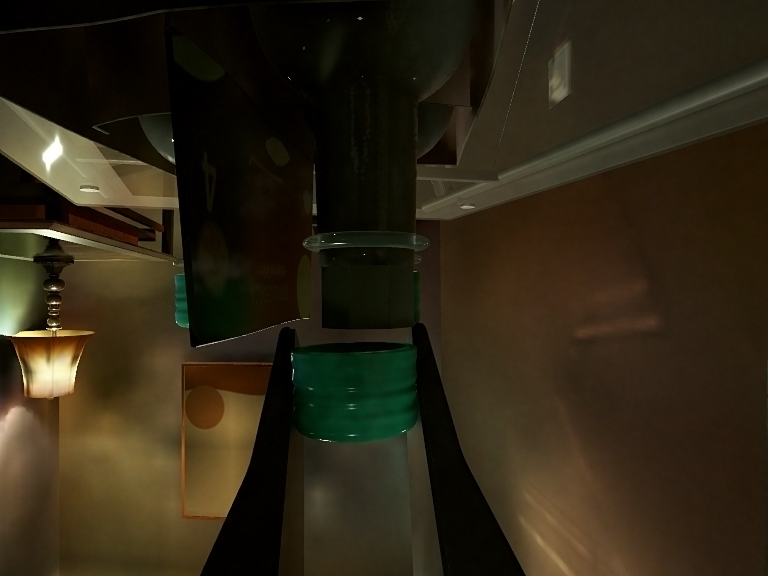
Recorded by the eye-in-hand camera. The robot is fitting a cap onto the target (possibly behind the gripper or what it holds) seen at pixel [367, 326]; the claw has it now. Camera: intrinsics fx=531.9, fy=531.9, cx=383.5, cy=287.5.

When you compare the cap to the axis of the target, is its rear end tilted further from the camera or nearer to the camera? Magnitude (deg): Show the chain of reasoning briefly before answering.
Leading end at [354, 346]
10 mm back along its center line: [355, 396]
If it were straight, that would be at [354, 396]
The difference has a component of 0.0 px nearer to the camera
At about 0.93 px/mm, that's 0.0 / 0.93 = 0.0 mm
Its rear end leans asin(0.0 / 10) = 0° that way
So: 0 deg

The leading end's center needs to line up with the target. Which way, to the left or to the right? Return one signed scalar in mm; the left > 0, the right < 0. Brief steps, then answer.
Leading end at [354, 346], target at [367, 326]
Gap along the axis ≈ 3.9 mm
Pushed straight on, it lands at [353, 327]
Its miss has a component of 13.3 px to the left
Scale that way ≈ 4.81 px/mm
Offset = 13.3 / 4.81 = 2.8 mm
So: -2.8

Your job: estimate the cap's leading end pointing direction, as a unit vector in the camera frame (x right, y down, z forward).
[-0.03, -1.00, 0.02]

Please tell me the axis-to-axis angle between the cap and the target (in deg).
1 deg
